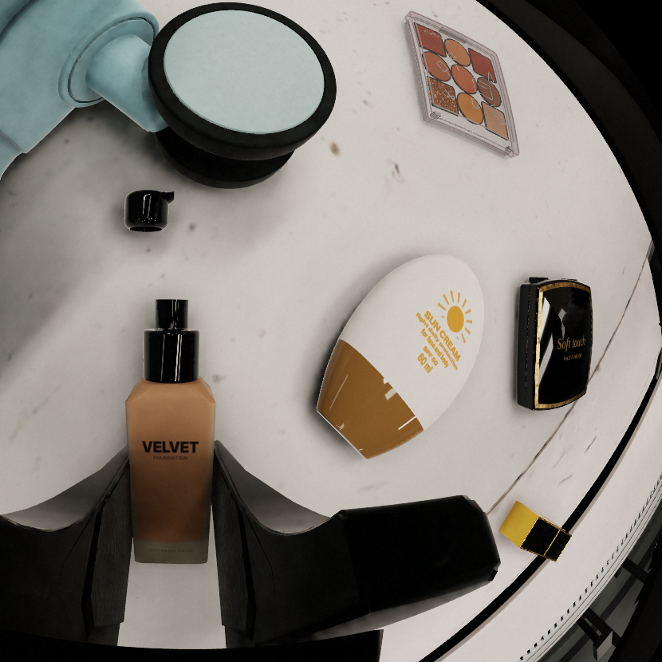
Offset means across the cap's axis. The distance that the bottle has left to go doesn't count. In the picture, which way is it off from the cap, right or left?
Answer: right
